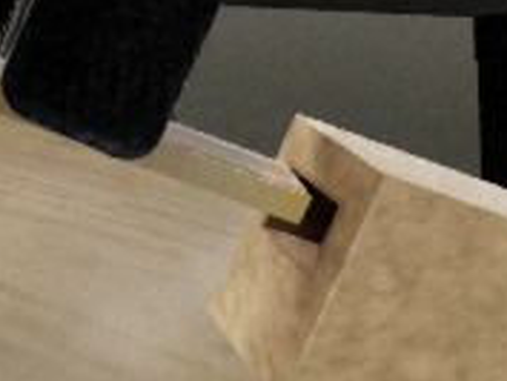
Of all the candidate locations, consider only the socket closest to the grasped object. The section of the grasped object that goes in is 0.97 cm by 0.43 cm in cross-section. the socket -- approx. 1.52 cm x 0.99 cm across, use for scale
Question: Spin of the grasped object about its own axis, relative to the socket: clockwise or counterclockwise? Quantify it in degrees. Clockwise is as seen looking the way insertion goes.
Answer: clockwise, 9 degrees

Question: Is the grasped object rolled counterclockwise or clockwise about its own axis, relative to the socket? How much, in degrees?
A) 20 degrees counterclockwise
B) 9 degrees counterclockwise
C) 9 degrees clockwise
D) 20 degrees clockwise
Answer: C

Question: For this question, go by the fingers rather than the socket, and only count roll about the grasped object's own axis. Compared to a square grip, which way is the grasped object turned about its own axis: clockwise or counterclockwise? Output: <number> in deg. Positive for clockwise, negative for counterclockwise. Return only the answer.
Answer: 8

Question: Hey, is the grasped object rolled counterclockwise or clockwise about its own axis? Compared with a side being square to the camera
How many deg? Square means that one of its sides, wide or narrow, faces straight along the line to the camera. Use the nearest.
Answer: clockwise, 20 degrees

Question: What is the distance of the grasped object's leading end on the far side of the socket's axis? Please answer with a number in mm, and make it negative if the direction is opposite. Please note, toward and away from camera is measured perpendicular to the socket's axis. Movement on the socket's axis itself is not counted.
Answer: -3.7

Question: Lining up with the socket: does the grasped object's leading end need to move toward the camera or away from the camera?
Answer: away

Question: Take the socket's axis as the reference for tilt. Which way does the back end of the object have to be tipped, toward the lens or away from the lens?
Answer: Toward the lens
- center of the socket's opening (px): (299,216)
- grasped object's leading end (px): (296,194)
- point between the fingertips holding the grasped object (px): (63,119)
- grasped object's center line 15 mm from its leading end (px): (193,157)
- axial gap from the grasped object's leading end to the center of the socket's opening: 3.7 mm
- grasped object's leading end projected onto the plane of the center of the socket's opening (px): (319,202)
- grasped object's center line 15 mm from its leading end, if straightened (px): (197,160)
